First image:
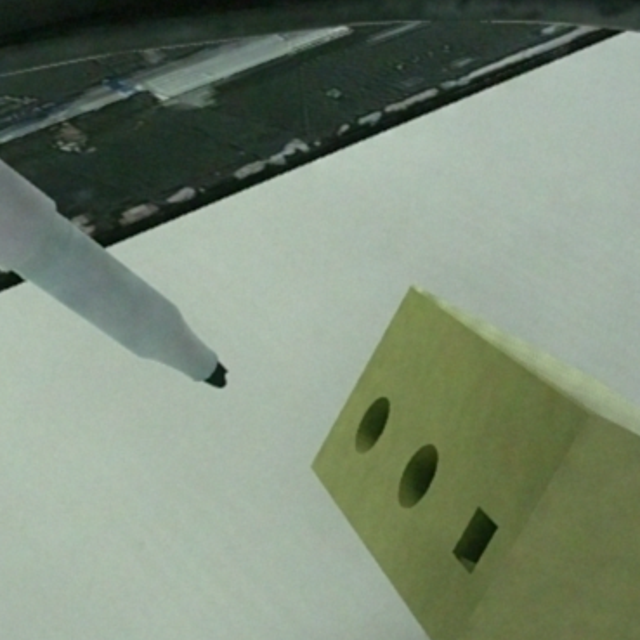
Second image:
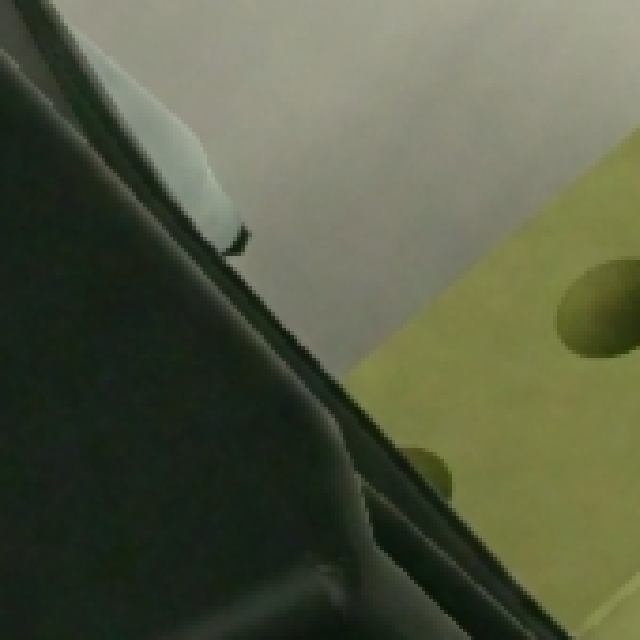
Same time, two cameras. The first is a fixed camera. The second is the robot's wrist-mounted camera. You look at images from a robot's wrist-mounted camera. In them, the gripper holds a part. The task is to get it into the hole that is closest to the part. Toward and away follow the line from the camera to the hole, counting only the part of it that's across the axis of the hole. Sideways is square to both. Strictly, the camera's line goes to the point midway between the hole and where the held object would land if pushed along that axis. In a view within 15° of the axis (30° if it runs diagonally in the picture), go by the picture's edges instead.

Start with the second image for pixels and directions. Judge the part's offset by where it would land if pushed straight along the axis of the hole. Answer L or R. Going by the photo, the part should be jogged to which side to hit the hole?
L

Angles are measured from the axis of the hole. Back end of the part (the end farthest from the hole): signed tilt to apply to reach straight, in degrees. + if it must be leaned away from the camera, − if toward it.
14°

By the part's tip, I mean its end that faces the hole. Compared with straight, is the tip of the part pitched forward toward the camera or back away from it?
The tip is pitched back away from the camera.

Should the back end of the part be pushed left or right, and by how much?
Right, 10°
